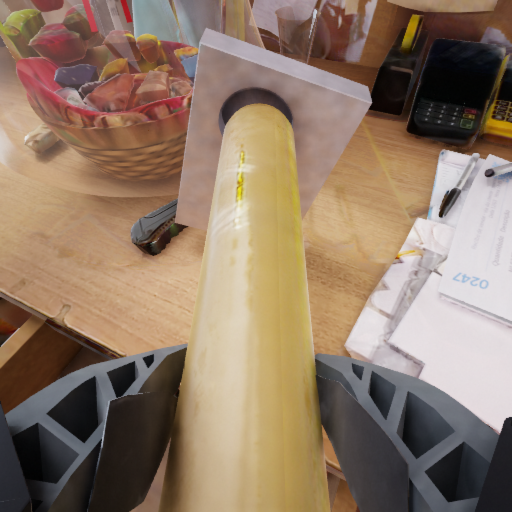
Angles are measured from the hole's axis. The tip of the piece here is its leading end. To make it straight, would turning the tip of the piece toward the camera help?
Yes
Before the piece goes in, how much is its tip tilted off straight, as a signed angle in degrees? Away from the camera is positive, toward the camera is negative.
+2°
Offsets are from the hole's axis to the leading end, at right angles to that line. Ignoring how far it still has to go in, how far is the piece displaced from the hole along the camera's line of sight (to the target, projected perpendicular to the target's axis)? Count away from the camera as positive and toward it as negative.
+2.8 mm
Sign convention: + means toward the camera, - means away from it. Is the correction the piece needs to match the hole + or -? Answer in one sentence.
The correction is +.
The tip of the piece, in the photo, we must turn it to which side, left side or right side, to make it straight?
right
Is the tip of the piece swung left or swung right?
It's swung left.
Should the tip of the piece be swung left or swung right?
It should be swung right.
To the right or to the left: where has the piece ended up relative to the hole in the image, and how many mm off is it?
To the right, 2.9 mm
